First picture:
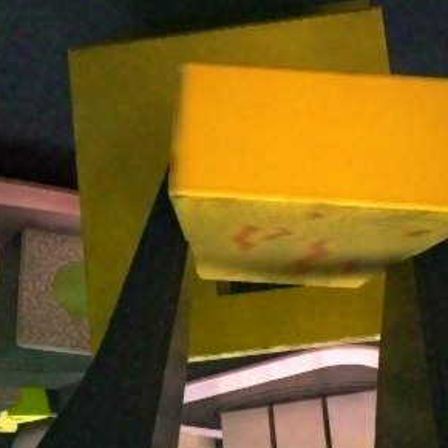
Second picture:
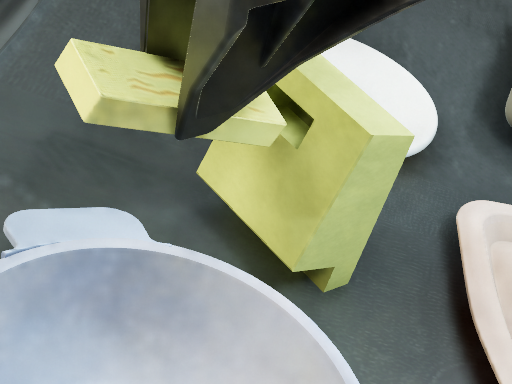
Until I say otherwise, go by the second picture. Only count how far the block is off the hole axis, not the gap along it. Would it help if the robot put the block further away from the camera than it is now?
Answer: Yes
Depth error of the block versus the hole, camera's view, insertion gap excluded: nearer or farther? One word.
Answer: nearer
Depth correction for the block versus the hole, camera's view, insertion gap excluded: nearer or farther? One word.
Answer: farther
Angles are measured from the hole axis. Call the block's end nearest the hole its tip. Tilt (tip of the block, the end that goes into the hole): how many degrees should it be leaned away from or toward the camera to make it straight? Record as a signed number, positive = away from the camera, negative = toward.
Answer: 5°
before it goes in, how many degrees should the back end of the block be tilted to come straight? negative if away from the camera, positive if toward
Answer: +5°
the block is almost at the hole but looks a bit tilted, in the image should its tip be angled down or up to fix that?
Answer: its tip should be angled up.
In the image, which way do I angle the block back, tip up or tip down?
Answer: Tip up
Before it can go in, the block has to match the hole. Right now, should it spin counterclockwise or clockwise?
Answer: counterclockwise
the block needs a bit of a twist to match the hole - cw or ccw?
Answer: ccw
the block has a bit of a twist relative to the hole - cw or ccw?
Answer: cw
